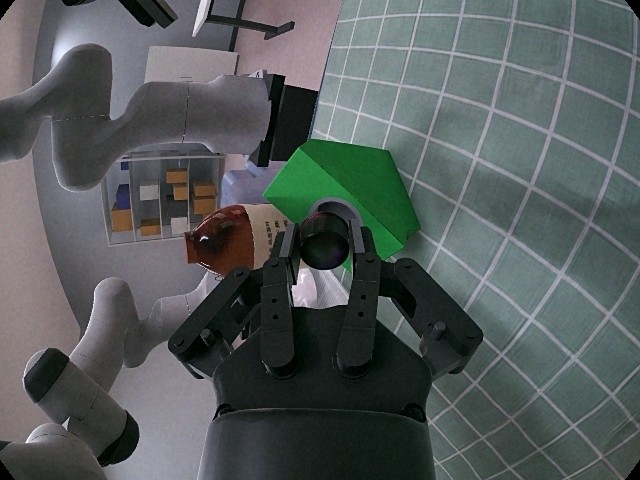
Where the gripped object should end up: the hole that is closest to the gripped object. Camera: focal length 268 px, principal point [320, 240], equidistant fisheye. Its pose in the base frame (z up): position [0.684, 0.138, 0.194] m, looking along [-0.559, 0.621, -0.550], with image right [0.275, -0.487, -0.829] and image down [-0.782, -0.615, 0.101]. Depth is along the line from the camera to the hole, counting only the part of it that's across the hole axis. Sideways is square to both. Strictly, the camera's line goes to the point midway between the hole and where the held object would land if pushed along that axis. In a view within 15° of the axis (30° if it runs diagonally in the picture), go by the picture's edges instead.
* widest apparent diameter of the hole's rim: 48 px
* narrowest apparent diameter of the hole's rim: 39 px
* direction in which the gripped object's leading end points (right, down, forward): [0.01, -0.59, 0.80]
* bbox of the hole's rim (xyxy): [312, 201, 358, 242]
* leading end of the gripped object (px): [323, 233]
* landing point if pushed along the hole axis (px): [334, 215]
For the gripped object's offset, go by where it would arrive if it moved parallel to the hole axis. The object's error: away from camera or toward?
Toward the camera.
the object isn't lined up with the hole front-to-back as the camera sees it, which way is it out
forward, toward the camera
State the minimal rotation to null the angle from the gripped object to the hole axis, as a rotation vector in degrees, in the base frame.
[-18, -2, -4]
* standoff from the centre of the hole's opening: 24 mm
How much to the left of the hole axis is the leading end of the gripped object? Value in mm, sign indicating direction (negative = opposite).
3
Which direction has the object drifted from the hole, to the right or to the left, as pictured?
It has drifted to the left.
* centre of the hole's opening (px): [334, 222]
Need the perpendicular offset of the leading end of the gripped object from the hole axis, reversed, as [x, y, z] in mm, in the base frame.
[-5.9, -1.4, -2.0]
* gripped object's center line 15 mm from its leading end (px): [324, 246]
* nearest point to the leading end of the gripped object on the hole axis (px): [324, 240]
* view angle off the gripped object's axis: 35°
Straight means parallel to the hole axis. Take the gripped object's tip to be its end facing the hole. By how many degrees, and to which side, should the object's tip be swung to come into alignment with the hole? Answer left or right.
17 degrees, right
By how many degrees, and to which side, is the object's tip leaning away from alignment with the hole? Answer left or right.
17 degrees, left
